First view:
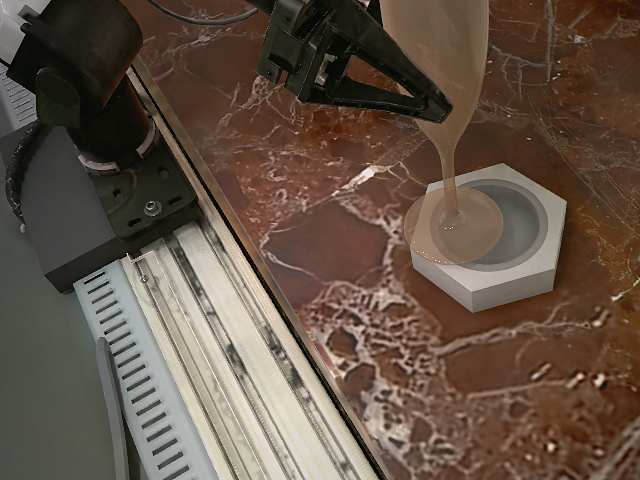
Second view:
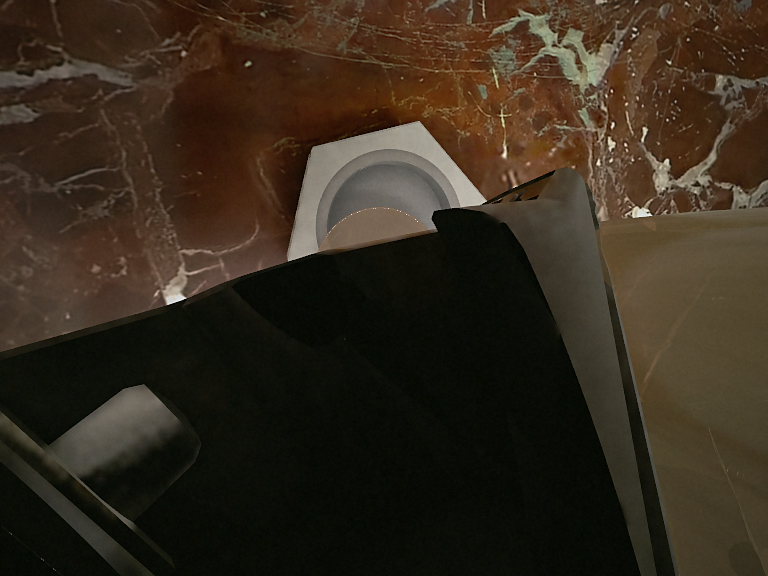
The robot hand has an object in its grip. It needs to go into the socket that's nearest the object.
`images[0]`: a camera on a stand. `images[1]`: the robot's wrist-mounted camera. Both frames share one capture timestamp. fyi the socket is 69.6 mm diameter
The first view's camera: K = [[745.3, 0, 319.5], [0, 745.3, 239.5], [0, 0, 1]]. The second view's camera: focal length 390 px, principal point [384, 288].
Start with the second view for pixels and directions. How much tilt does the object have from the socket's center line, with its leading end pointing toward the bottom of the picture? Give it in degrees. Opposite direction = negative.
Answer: 0
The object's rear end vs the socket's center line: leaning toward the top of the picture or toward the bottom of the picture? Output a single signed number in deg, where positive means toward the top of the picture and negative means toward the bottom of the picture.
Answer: 0
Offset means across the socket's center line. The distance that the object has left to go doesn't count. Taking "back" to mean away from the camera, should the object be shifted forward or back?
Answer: back
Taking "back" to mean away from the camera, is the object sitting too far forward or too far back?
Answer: too far forward
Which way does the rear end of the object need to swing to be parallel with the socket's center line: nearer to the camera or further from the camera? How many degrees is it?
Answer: 1 deg further
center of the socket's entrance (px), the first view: [488, 223]
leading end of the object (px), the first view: [453, 225]
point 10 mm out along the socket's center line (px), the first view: [487, 214]
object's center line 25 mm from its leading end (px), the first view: [451, 202]
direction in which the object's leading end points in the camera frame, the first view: [0.19, 0.60, 0.78]
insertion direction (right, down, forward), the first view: [0.19, 0.58, 0.79]
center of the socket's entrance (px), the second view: [392, 228]
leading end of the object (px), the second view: [380, 273]
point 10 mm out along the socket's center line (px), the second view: [398, 229]
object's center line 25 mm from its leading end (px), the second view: [392, 280]
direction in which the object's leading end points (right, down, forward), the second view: [-0.23, -0.16, 0.96]
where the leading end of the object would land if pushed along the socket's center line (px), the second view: [377, 272]
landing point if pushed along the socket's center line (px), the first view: [453, 230]
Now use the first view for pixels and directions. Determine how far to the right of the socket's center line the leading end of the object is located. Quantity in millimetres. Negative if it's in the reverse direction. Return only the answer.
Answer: -24.1
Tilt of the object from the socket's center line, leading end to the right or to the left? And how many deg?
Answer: 0 deg
